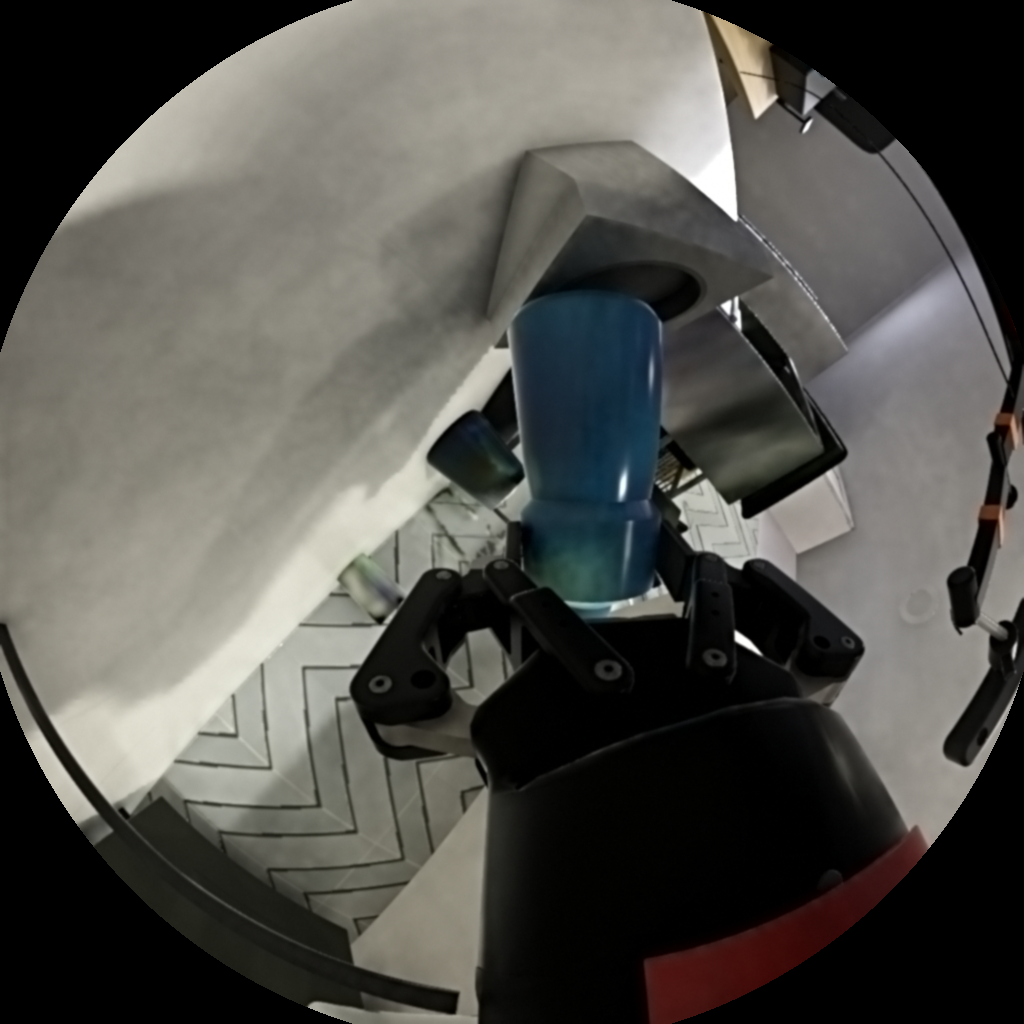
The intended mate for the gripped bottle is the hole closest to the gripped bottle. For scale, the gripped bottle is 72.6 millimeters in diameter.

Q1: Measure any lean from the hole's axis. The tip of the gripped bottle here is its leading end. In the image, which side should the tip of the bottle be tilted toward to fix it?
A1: Left
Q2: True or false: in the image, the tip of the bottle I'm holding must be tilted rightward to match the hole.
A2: False
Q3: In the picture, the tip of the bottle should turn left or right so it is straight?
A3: left
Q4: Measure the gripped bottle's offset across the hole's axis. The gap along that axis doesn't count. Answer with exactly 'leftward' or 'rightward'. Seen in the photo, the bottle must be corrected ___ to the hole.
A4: rightward
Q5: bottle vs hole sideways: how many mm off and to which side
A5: 21.9 mm, left
